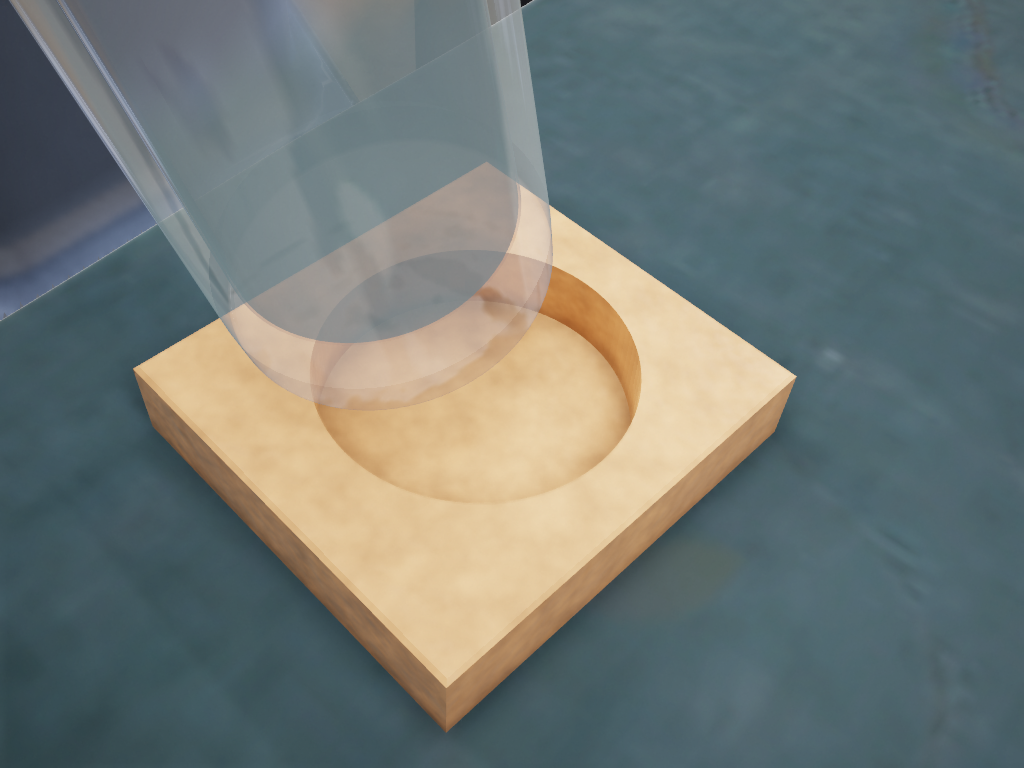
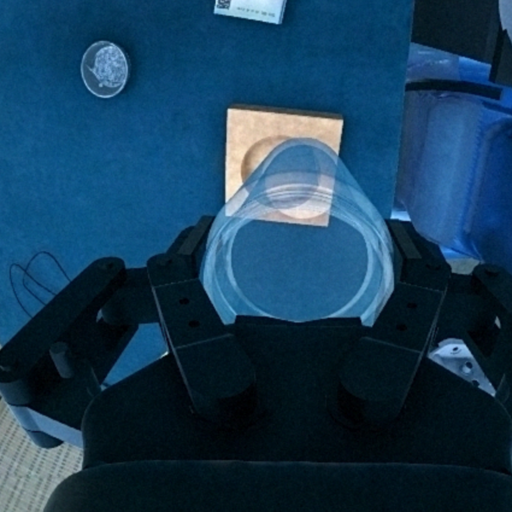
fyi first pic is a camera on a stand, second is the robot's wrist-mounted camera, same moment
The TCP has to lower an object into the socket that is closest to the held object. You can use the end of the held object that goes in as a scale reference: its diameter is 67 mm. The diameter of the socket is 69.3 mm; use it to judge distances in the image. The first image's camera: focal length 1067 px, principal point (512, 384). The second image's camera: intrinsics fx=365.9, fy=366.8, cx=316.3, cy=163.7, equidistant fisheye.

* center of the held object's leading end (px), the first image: (389, 266)
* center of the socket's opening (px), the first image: (477, 364)
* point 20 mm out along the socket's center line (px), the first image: (479, 297)
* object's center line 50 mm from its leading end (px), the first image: (321, 85)
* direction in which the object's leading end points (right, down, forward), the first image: [0.12, 0.49, 0.87]
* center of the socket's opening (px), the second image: (280, 173)
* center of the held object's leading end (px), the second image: (302, 178)
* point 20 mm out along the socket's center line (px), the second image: (278, 184)
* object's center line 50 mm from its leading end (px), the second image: (302, 192)
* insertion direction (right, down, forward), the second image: [-0.01, -0.38, 0.92]
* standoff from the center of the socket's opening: 18.8 mm
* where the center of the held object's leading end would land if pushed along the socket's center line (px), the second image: (303, 169)
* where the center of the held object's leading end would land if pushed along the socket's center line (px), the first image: (392, 329)
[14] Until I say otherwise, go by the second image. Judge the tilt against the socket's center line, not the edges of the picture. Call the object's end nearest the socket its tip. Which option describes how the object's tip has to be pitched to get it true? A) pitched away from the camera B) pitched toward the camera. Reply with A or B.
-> B
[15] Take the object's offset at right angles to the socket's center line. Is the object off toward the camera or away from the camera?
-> toward the camera
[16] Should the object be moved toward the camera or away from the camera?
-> away from the camera
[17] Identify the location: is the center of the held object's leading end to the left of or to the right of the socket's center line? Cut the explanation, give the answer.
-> right
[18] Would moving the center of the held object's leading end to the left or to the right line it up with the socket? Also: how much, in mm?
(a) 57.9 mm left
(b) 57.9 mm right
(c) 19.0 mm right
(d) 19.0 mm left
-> d
